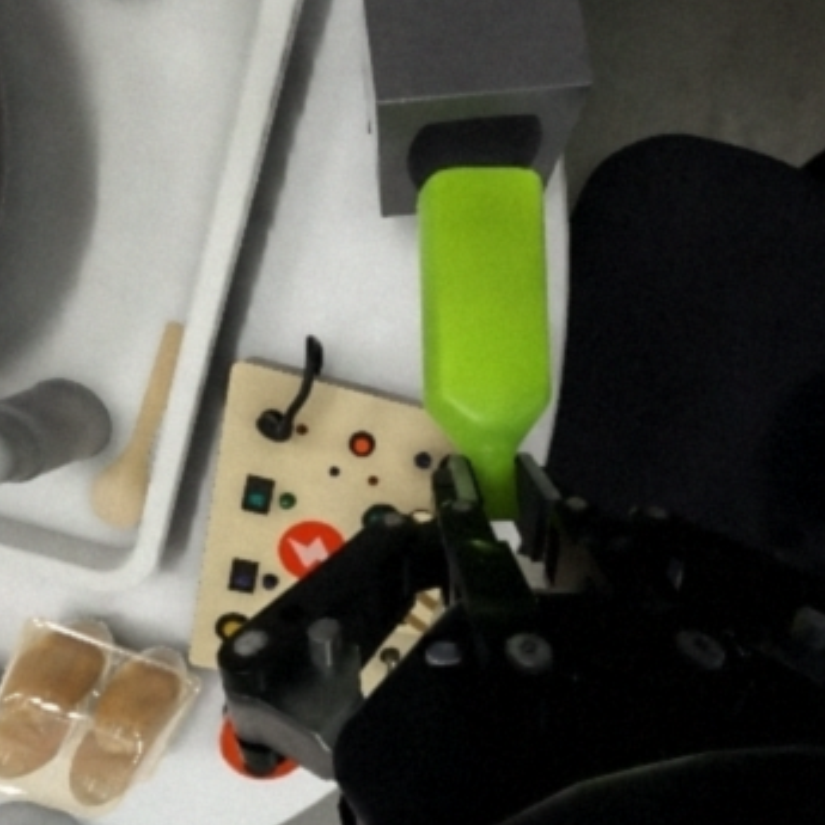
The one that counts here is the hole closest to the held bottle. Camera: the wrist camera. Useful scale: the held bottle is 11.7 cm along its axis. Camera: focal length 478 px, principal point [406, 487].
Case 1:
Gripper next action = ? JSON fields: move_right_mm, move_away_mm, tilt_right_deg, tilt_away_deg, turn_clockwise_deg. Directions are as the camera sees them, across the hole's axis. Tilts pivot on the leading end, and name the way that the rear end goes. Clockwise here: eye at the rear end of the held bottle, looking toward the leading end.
{"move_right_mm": 0.0, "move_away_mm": 0.2, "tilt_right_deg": 6, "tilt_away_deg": 1, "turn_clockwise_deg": 0}
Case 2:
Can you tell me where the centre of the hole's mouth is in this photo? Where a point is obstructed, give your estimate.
[473, 156]
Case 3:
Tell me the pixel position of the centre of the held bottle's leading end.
[479, 197]
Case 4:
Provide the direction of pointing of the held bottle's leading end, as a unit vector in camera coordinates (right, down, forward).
[-0.02, -1.00, 0.08]
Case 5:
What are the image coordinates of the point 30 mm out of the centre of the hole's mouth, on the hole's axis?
[484, 233]
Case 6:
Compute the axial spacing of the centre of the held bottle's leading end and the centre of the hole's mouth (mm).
16.3 mm
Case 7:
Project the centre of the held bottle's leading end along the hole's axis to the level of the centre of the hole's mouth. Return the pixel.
[473, 155]
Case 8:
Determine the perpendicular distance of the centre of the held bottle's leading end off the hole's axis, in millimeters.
0.2 mm
